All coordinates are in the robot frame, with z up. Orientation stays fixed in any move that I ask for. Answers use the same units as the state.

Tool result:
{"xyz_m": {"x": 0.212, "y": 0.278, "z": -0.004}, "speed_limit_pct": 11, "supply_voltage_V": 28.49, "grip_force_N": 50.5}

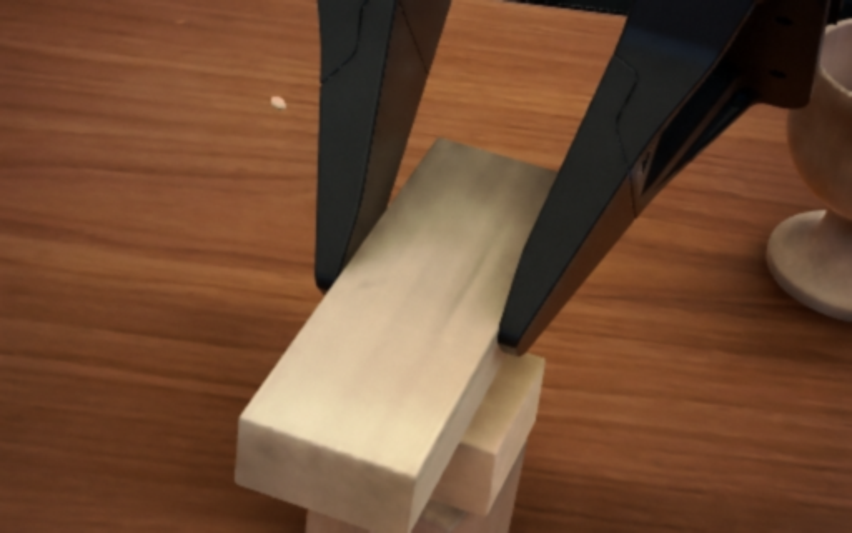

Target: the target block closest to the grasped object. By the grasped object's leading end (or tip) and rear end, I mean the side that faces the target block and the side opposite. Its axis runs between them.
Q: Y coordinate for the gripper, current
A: 0.278 m

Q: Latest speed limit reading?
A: 11%

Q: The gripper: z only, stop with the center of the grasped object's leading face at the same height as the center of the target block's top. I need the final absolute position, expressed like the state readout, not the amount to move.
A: {"x": 0.212, "y": 0.278, "z": -0.008}
